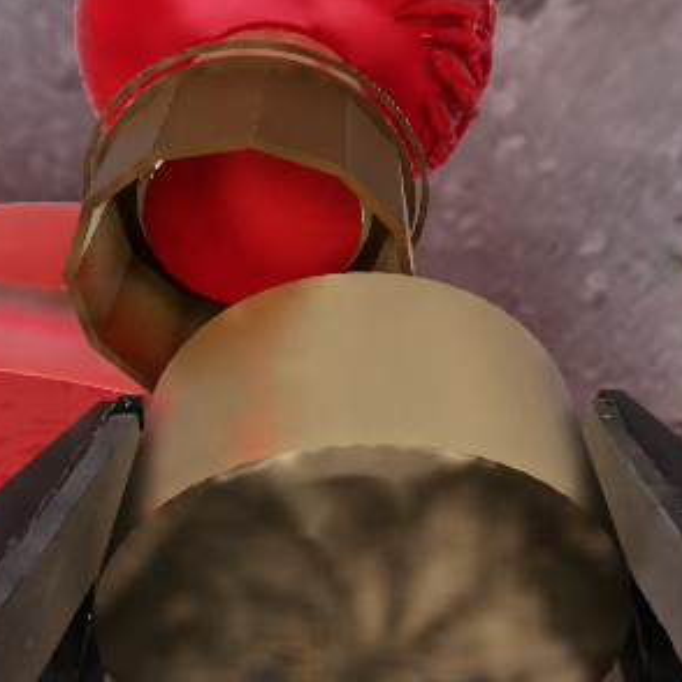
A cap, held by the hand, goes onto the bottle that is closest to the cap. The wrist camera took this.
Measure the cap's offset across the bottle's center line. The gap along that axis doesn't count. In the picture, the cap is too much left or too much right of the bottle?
Too much right
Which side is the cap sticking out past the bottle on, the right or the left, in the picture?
right
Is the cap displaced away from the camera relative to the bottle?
Yes
